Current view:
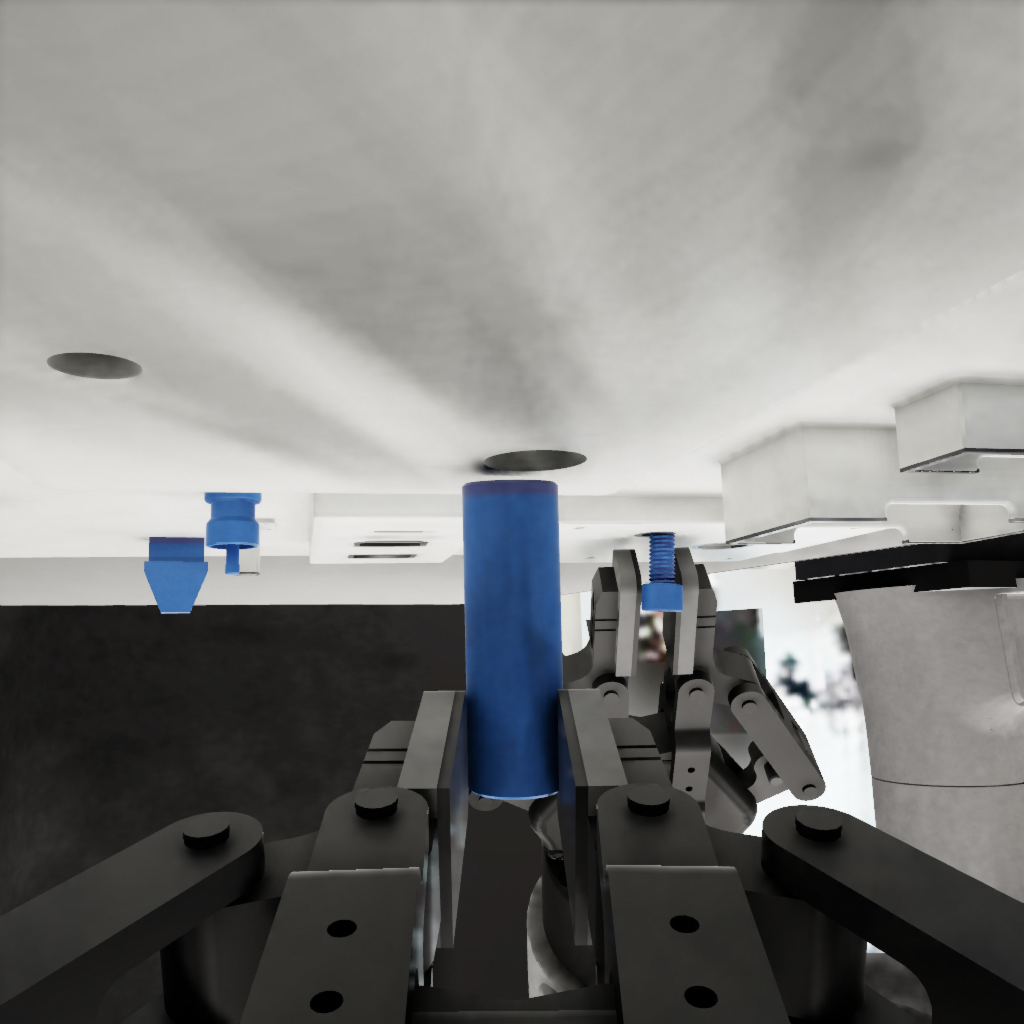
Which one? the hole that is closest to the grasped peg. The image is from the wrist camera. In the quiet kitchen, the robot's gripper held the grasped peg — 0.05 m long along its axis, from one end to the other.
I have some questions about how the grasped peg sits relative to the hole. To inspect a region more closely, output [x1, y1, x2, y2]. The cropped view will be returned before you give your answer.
[140, 340, 690, 890]
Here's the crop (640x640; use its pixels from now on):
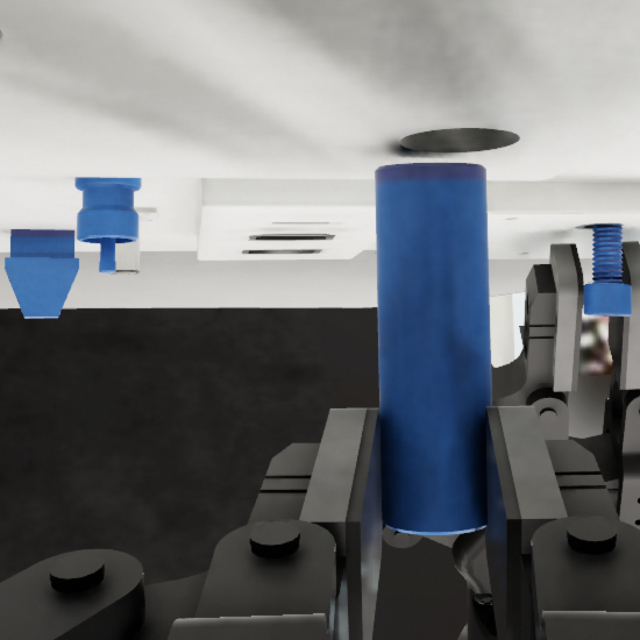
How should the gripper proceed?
Tilt the grasped peg's back end 6° toward the viewer, pivoting on its leading end. Move the grasped peg 4 mm to the right and 3 mm toward the viewer. Then guide it straight in.
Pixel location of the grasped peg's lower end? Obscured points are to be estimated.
(430, 166)
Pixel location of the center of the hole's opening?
(460, 141)
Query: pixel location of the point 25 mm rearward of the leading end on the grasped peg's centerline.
(433, 341)
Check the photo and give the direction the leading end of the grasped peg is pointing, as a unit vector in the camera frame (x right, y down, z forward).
[-0.02, -1.00, 0.05]
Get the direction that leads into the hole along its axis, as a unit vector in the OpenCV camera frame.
[-0.03, -0.99, 0.15]
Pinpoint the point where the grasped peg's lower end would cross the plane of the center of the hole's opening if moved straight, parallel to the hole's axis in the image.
(429, 147)
